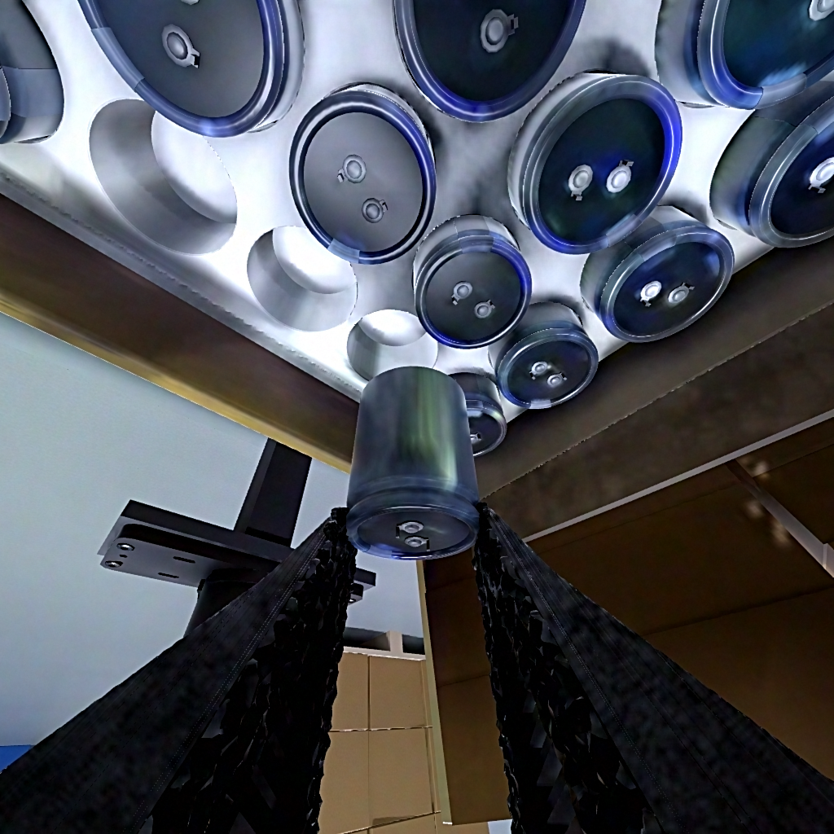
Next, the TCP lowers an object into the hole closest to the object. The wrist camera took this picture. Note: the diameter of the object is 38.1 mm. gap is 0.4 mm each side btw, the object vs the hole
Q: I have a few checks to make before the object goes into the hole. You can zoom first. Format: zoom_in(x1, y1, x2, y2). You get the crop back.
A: zoom_in(230, 220, 590, 580)
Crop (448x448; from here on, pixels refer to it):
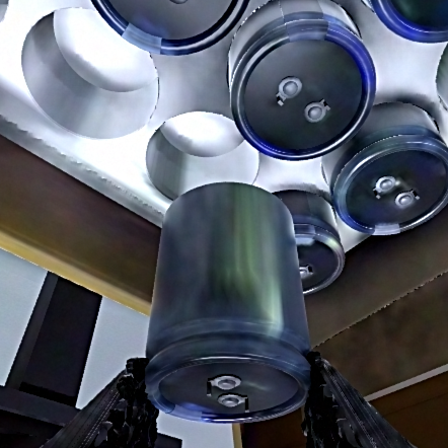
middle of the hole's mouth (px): x=202, y=164
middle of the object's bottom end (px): x=227, y=228
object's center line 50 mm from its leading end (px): x=228, y=395
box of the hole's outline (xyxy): [145, 112, 259, 207]
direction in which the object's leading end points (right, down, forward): [-0.01, -0.76, 0.65]
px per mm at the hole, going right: 2.9
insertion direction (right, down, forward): [-0.02, -0.71, 0.70]

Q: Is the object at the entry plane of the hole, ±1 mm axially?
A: no
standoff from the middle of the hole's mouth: 32.3 mm
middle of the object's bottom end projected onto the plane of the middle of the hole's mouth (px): x=226, y=165

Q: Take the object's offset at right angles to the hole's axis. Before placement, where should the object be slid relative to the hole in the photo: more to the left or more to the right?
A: It should be slid more to the left.

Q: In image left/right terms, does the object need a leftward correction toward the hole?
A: Yes

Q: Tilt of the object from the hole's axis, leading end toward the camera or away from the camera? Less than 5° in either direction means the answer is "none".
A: none

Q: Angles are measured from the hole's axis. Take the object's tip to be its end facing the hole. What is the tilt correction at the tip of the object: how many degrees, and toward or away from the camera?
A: 3.7° away from the camera
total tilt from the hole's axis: 3.7°
